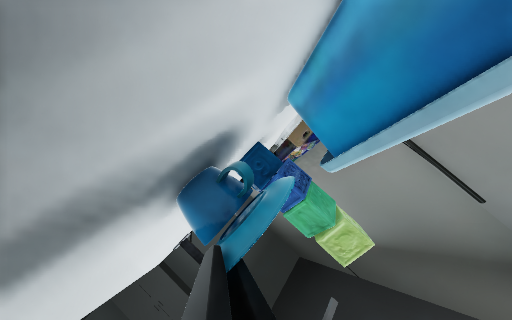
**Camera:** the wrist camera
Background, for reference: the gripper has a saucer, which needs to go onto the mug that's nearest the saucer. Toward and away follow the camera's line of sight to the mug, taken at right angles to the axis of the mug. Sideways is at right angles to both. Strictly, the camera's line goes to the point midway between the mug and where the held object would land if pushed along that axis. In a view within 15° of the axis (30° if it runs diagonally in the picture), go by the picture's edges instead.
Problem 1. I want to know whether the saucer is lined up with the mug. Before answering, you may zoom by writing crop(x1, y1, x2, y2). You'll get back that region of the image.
crop(150, 150, 290, 290)
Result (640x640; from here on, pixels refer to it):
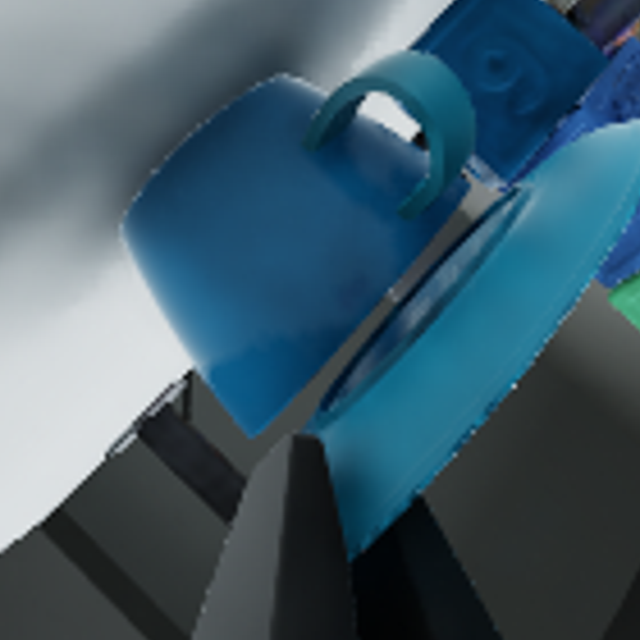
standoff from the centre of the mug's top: 5.2 mm
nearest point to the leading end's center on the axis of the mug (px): (388, 321)
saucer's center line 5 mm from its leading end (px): (443, 311)
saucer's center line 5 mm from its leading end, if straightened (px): (444, 310)
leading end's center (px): (422, 290)
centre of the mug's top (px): (368, 302)
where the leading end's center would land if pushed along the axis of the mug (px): (401, 270)
